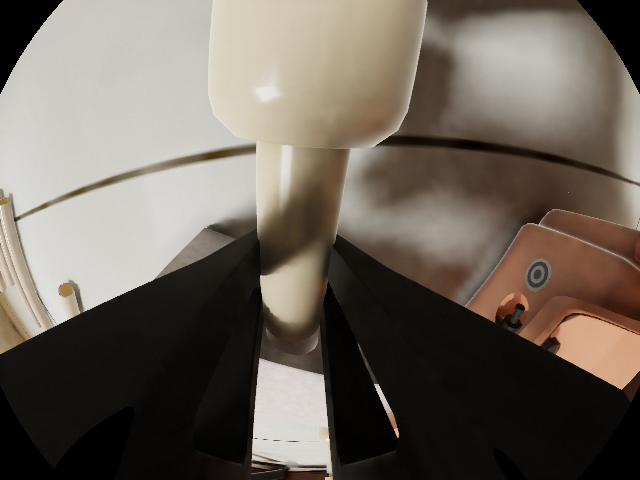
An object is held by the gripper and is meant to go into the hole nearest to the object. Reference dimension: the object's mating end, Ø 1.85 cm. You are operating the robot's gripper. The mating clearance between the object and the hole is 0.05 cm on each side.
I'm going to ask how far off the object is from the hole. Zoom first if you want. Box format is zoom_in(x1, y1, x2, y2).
zoom_in(60, 60, 450, 450)
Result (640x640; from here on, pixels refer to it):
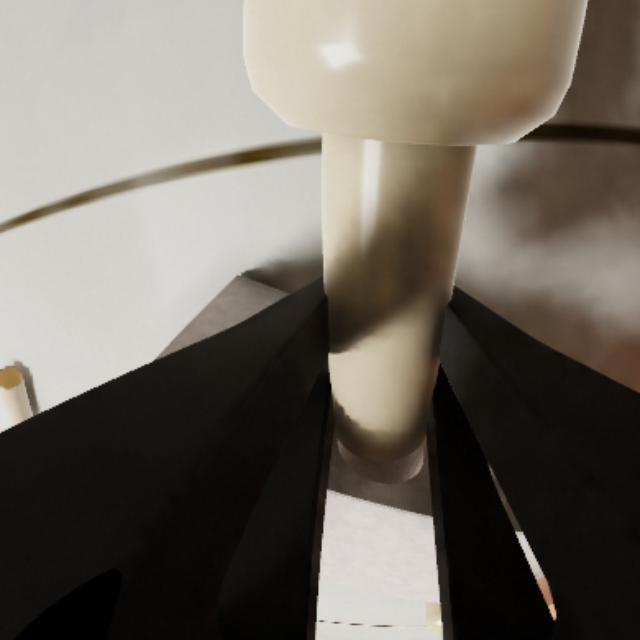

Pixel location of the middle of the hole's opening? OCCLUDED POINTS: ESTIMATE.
[381, 446]

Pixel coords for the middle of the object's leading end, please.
[380, 428]

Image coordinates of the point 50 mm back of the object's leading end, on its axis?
[399, 148]

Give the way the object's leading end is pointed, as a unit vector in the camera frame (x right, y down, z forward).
[-0.11, 0.87, 0.49]

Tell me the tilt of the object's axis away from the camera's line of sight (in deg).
41°

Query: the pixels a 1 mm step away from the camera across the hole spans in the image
3.4

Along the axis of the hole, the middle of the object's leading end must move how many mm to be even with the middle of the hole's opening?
11.6 mm

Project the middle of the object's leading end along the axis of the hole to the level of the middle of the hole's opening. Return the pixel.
[365, 462]

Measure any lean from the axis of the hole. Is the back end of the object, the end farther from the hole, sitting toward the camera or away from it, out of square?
Toward the camera

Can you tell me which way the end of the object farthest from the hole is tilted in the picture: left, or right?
Left

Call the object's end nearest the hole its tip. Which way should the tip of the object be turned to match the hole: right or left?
Left

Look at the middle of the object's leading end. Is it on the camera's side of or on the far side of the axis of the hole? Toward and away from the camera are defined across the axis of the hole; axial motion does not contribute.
camera's side

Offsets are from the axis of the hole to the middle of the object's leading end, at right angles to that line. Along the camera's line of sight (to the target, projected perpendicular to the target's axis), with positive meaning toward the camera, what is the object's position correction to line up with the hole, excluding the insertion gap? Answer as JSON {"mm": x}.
{"mm": -5.9}
